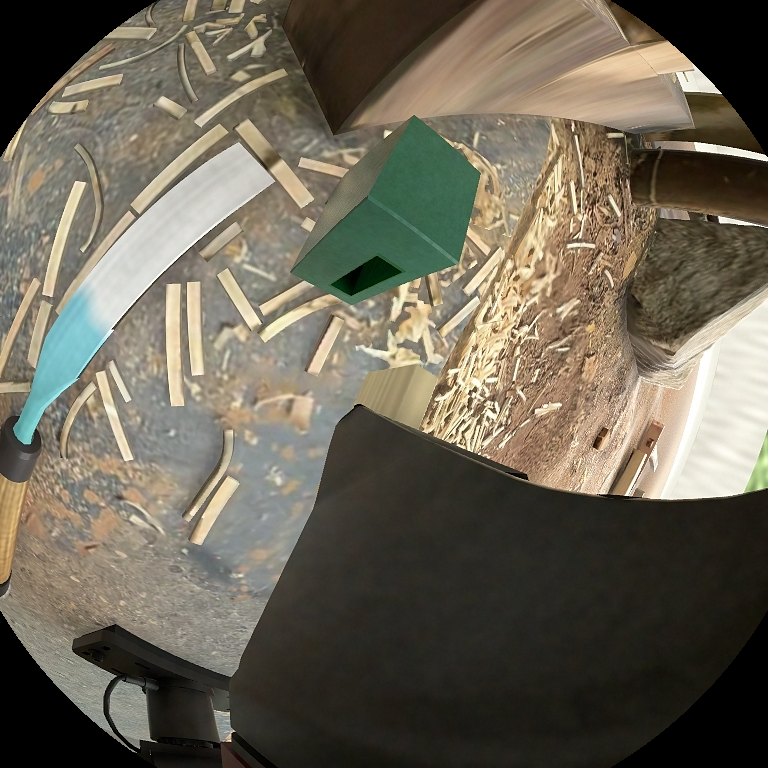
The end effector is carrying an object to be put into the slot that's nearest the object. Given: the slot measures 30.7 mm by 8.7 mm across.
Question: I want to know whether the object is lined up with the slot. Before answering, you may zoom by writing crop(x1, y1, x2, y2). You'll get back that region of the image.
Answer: crop(340, 190, 610, 460)
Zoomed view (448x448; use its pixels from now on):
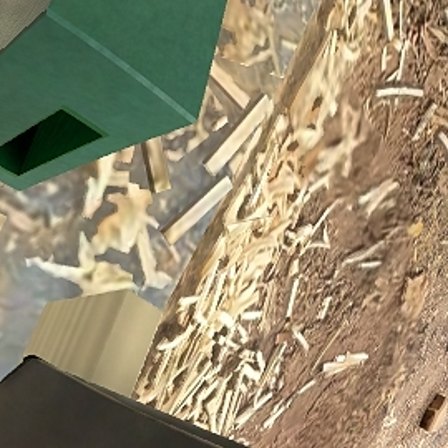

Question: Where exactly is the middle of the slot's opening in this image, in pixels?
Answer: (36, 147)

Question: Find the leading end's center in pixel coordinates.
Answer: (98, 306)

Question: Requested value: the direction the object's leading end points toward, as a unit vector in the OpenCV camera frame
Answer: [0.39, -0.89, 0.24]

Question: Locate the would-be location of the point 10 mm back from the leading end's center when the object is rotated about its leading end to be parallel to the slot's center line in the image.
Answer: (81, 358)

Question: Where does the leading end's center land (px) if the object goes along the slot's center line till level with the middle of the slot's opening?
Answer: (133, 194)

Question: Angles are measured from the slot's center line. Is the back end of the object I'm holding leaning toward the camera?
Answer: Yes.

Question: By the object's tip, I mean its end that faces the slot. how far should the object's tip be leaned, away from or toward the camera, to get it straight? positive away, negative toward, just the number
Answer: -4°

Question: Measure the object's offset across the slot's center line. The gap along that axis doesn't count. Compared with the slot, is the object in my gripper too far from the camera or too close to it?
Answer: It's too far from the camera.

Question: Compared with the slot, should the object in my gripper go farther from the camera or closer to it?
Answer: It should go closer to the camera.

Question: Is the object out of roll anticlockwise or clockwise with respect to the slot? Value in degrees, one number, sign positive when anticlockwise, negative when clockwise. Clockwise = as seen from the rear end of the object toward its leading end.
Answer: 6

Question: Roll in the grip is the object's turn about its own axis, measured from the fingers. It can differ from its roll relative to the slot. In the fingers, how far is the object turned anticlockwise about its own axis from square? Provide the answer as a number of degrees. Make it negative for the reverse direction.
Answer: 7

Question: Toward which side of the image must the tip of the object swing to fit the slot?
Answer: Left

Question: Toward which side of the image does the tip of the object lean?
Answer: Right

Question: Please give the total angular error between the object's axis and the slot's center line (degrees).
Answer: 7°
